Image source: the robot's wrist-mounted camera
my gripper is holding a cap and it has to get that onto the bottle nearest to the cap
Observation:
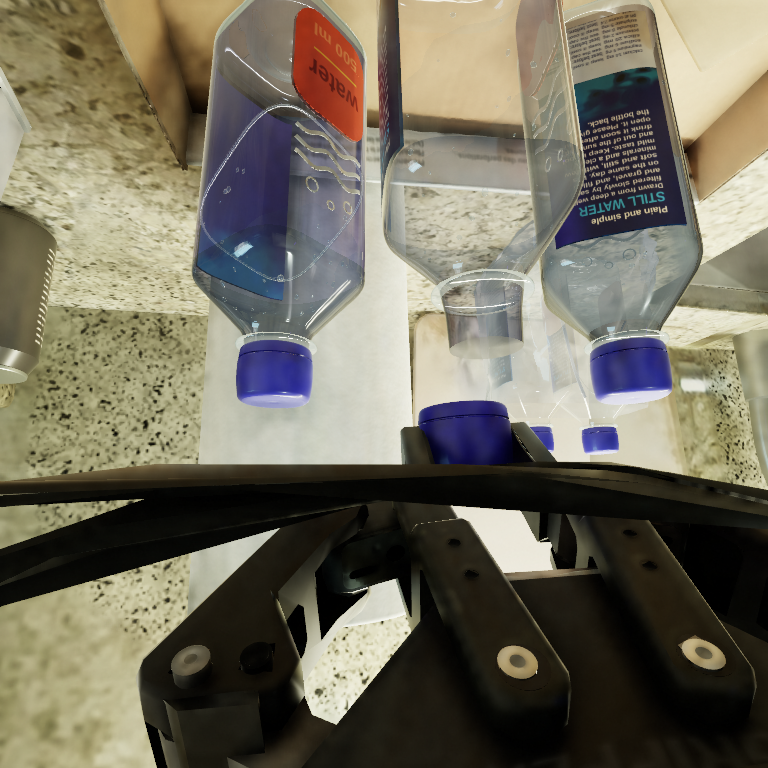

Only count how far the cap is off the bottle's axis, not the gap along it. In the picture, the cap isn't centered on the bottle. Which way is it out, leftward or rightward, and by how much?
Leftward, 9.1 mm
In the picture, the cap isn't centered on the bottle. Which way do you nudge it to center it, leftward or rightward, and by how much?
Rightward, 9.1 mm
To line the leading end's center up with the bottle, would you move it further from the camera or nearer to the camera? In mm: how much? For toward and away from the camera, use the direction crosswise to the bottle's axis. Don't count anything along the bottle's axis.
12.1 mm nearer
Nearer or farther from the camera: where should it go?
nearer
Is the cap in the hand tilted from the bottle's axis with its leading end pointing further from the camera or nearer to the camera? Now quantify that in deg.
1° nearer
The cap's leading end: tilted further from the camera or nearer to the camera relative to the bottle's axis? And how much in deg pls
1° nearer
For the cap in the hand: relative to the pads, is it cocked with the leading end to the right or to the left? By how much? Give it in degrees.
0°
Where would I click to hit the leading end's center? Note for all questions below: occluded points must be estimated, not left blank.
(461, 409)
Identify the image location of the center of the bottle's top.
(485, 348)
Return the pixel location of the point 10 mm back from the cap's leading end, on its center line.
(464, 438)
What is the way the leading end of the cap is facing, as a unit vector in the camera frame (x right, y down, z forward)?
[-0.05, -0.97, 0.24]
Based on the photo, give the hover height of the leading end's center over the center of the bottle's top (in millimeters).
16.5
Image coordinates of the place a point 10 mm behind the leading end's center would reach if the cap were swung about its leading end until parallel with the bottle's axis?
(463, 438)
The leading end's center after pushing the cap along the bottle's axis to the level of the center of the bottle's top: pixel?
(458, 361)
